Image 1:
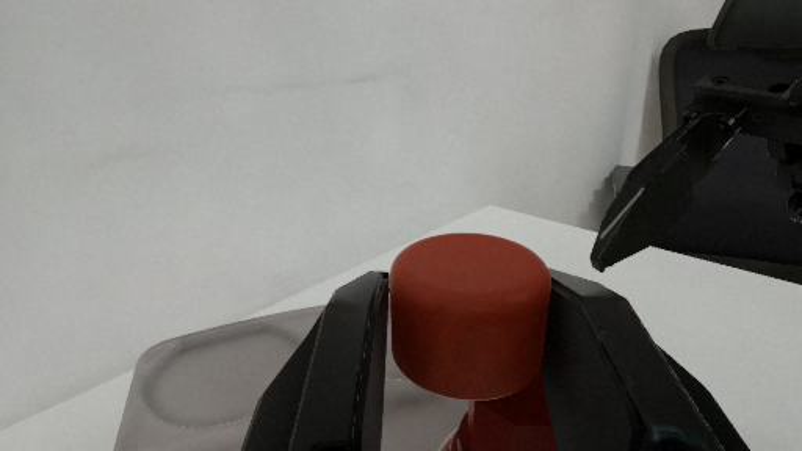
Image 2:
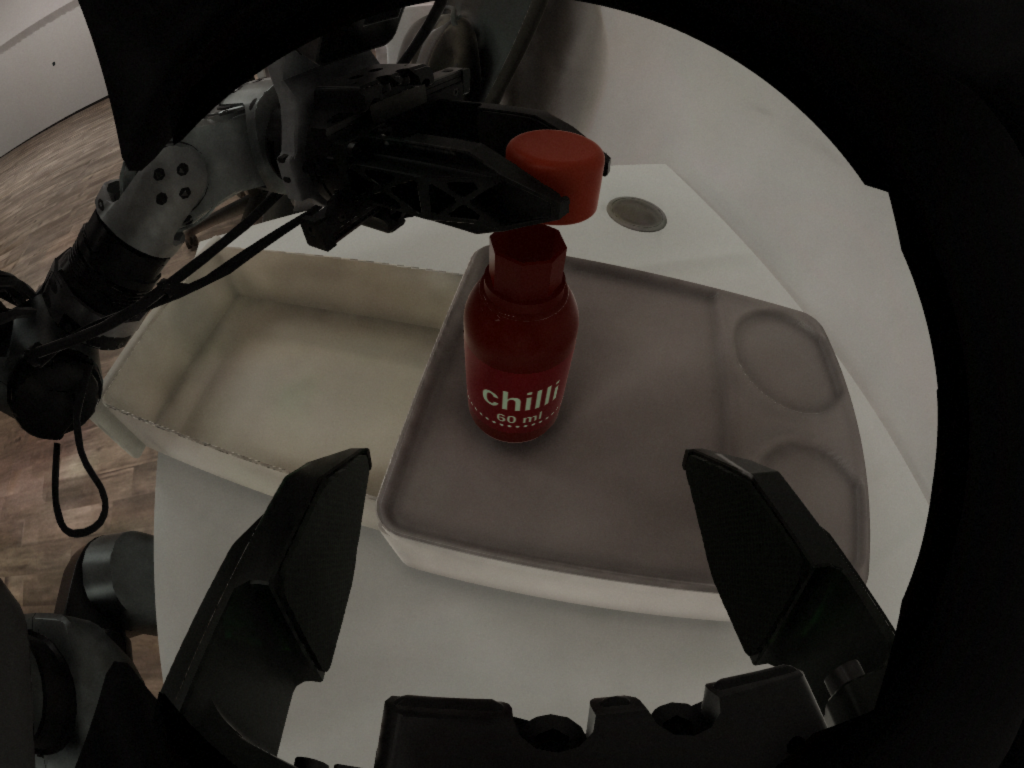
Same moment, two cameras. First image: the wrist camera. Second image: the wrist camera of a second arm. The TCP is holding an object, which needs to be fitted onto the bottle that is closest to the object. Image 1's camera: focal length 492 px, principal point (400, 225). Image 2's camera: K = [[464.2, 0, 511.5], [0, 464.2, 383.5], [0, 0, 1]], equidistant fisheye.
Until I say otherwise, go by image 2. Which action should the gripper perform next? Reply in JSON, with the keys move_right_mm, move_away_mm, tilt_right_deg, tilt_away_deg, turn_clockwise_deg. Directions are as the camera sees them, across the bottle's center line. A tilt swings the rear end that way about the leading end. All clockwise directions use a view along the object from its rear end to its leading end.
{"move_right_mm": -5.8, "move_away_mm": -12.4, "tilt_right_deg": 1, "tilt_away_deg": -1, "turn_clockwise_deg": 0}
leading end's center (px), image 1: (465, 348)
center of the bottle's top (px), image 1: (528, 383)
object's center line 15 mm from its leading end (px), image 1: (468, 284)
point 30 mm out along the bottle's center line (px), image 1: (543, 256)
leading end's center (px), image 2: (551, 200)
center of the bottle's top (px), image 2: (528, 241)
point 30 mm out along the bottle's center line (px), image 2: (535, 159)
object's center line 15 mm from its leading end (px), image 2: (555, 160)
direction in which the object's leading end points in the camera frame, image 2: [-0.03, 0.59, 0.80]
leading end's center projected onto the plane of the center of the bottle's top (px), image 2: (548, 222)
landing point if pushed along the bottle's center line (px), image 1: (463, 383)
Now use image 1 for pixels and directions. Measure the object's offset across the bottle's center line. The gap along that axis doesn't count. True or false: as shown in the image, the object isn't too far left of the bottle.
False
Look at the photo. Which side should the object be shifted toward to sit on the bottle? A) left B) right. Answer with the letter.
B
